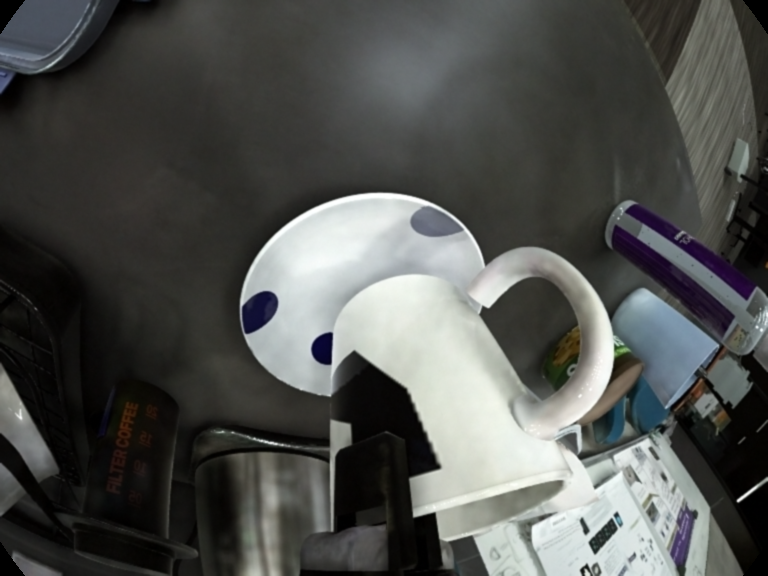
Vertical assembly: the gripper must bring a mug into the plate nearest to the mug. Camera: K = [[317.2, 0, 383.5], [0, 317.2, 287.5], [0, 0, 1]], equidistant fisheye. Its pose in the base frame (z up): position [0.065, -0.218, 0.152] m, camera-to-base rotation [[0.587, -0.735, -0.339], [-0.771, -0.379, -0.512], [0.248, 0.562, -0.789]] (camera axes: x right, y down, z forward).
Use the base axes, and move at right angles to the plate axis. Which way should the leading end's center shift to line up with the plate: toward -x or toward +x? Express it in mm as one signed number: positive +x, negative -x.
-5.3

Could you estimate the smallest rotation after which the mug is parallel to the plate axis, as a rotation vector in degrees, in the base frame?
[4, 4, 0]

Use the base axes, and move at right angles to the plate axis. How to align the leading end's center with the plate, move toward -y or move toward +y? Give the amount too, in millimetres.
17.0 mm +y

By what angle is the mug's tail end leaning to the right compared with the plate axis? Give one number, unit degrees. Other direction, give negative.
-6.2

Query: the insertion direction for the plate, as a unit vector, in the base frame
[0.00, 0.00, -1.00]

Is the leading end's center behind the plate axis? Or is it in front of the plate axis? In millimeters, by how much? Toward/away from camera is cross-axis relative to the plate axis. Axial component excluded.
10.5 mm behind

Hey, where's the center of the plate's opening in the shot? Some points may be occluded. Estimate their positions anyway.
x=371, y=319

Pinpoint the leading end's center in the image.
x=404, y=330

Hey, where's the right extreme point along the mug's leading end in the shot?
x=469, y=309

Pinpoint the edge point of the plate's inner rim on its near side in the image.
x=324, y=210

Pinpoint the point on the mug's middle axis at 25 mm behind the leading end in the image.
x=413, y=365

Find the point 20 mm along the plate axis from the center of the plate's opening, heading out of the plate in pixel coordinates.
x=380, y=345

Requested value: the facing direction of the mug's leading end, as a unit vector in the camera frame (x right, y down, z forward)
[-0.14, -0.59, 0.80]

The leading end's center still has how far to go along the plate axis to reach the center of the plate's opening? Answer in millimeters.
6.7 mm

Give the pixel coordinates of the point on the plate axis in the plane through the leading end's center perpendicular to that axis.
x=374, y=327

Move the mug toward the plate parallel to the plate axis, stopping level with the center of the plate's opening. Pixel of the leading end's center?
x=400, y=323

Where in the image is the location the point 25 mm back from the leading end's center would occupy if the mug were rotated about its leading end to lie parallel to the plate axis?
x=419, y=364
